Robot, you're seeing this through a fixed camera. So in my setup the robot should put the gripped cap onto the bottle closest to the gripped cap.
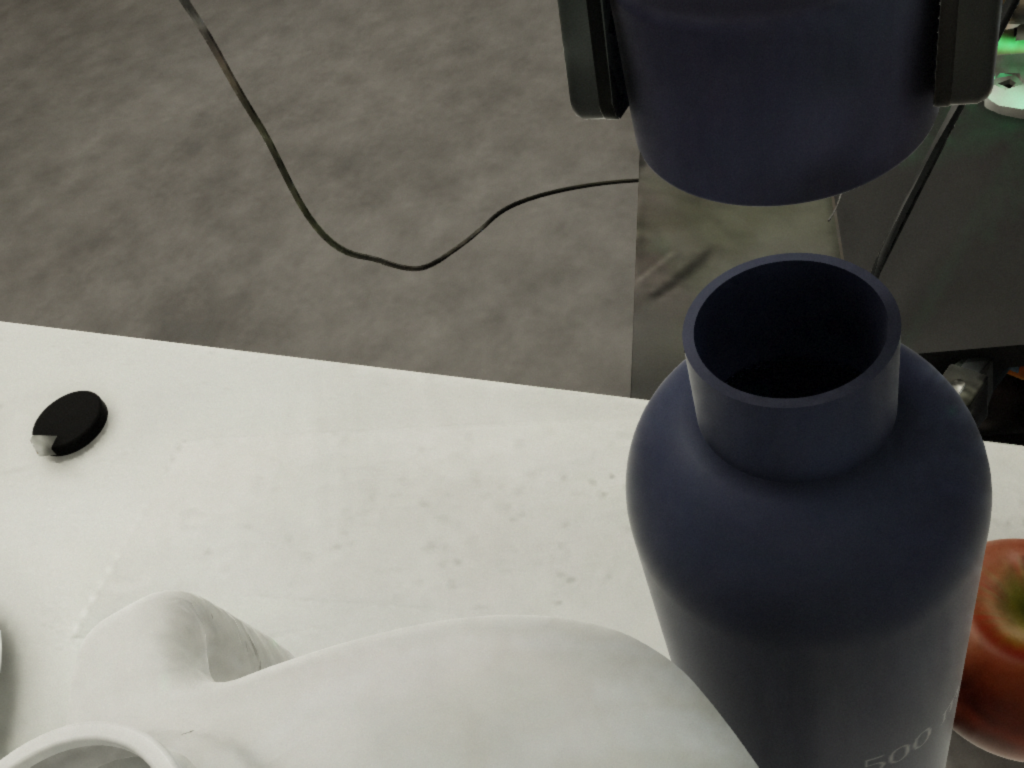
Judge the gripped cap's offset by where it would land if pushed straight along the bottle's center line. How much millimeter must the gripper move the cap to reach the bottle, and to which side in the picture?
1.1 mm to the left

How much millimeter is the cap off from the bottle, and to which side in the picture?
1.1 mm to the right

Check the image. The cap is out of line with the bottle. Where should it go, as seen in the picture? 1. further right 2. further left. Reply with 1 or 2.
2

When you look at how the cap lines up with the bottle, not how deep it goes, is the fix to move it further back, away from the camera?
No

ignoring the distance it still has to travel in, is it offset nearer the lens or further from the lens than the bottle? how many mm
further from the lens, 3.9 mm
